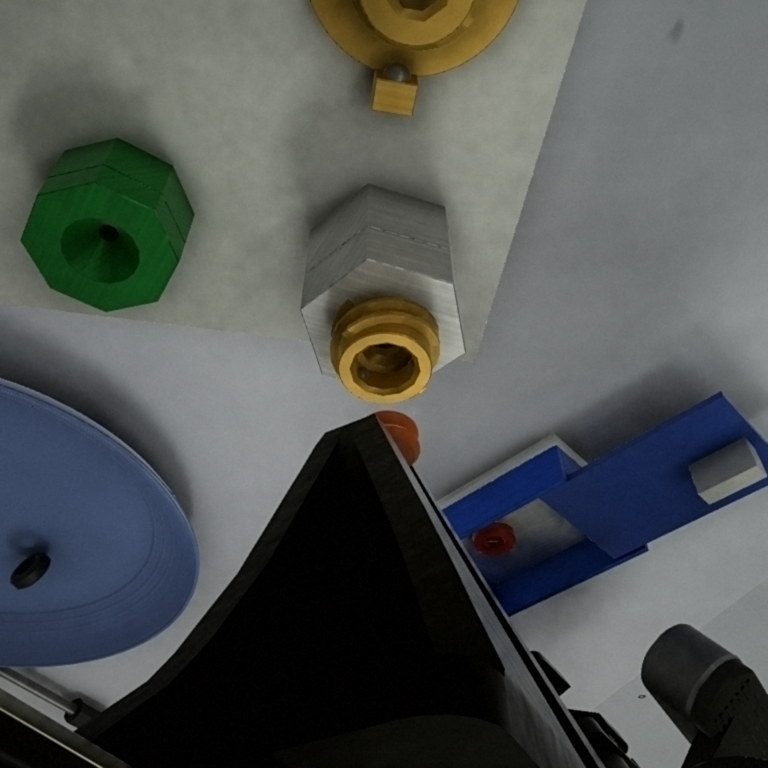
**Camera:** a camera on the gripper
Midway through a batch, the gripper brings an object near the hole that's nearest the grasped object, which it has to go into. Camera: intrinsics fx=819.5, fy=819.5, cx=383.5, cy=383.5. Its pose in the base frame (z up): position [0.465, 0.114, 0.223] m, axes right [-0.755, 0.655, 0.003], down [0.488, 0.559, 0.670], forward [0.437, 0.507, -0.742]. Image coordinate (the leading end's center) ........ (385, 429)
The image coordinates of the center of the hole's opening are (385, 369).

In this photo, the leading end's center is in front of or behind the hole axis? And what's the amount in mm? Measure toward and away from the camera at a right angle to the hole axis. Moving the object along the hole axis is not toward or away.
5.0 mm in front
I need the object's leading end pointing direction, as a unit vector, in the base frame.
[0.05, -0.01, -1.00]
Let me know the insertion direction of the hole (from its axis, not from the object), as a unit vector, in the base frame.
[0.00, 0.00, -1.00]
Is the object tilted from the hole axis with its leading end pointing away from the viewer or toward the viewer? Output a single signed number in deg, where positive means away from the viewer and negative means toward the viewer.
1.4
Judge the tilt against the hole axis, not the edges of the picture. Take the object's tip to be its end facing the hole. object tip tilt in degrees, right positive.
-2.7
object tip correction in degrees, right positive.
2.7
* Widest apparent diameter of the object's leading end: 64 px
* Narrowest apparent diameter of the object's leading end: 46 px
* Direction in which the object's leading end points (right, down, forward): [-0.05, -0.65, 0.76]
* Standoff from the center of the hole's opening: 22.8 mm
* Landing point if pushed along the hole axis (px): (385, 351)
